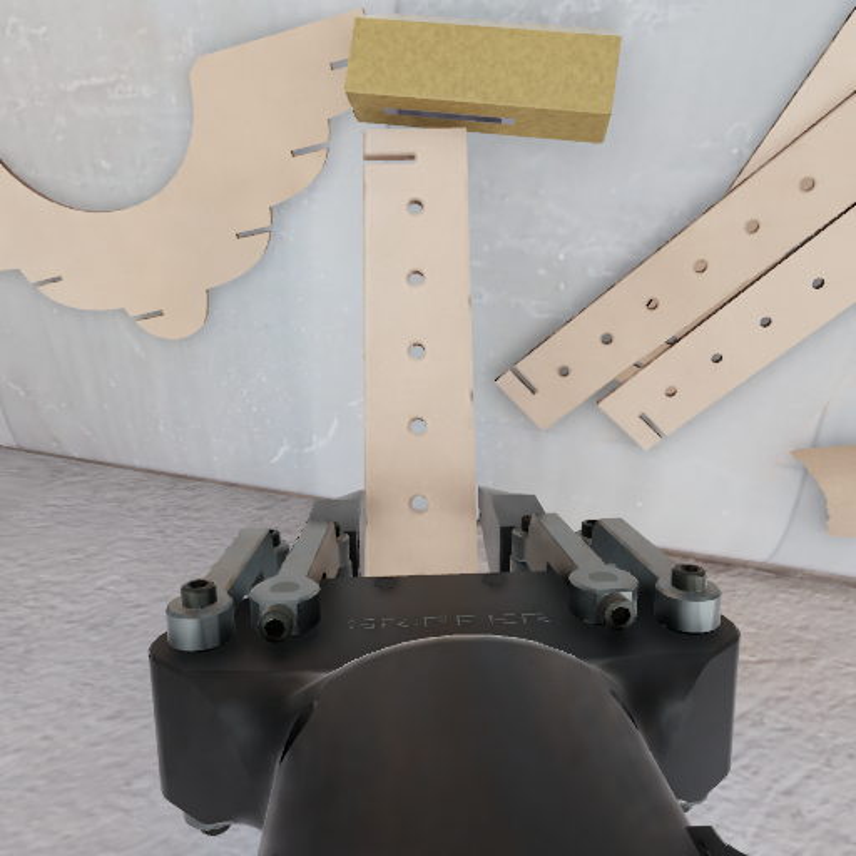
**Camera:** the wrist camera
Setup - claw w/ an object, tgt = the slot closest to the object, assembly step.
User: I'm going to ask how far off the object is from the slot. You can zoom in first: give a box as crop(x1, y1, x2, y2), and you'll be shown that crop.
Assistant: crop(150, 10, 630, 490)
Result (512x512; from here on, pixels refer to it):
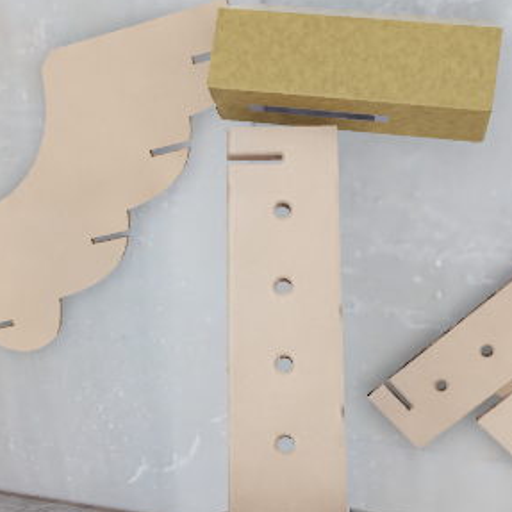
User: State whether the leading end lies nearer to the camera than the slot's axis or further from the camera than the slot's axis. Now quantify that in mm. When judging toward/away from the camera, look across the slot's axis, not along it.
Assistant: 4.7 mm further
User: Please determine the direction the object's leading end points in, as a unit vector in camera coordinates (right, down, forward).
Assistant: [-0.02, -0.99, 0.15]
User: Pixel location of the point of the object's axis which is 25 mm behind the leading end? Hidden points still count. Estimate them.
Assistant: (282, 204)
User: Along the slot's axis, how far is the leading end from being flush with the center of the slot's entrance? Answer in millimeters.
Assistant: 4.7 mm
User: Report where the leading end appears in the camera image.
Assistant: (281, 129)
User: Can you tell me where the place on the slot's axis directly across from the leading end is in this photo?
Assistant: (316, 128)
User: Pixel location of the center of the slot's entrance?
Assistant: (318, 113)
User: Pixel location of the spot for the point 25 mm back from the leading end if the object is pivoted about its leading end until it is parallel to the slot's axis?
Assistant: (270, 206)
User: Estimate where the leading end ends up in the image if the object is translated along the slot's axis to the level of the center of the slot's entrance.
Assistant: (284, 114)
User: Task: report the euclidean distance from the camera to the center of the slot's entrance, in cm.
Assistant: 26.9 cm
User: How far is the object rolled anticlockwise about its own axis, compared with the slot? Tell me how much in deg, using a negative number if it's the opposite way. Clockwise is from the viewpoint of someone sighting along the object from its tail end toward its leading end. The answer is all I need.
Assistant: -5.9
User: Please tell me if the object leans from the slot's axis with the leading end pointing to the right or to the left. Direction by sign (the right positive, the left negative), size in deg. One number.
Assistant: -8.8
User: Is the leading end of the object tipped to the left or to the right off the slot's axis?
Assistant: left
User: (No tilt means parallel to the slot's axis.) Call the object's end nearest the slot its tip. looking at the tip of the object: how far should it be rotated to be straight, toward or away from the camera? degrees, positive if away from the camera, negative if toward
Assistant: -5.5°
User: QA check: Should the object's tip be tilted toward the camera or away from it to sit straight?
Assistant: The tip should be tilted 5.5° toward the camera.
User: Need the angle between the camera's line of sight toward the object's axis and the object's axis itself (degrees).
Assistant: 60.0
